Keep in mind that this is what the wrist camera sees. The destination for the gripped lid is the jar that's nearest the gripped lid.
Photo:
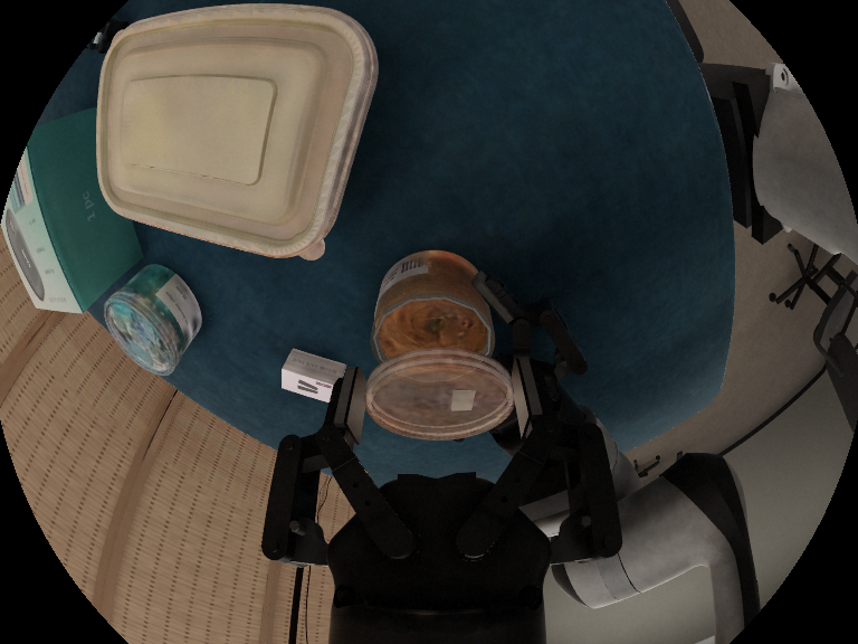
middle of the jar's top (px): (432, 345)
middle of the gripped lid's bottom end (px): (439, 394)
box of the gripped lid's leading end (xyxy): [366, 347, 512, 425]
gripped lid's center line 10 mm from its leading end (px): (439, 409)
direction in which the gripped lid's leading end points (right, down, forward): [0.01, -0.70, 0.71]
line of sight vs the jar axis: 44.3°
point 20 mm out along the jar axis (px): (432, 368)
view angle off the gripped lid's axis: 58.4°
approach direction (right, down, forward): [0.00, -0.64, 0.77]
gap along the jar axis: 37 mm
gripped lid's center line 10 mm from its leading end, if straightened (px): (439, 408)
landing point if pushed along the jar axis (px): (438, 350)
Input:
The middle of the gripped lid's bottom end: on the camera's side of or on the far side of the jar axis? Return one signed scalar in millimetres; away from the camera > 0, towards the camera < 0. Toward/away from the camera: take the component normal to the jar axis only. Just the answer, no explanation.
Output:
5
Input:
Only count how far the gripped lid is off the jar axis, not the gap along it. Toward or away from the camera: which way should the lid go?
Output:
Toward the camera
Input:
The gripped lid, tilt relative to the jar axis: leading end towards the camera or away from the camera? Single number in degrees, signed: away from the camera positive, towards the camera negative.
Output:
-4.8
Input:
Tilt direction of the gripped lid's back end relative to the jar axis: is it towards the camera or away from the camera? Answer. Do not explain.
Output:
away
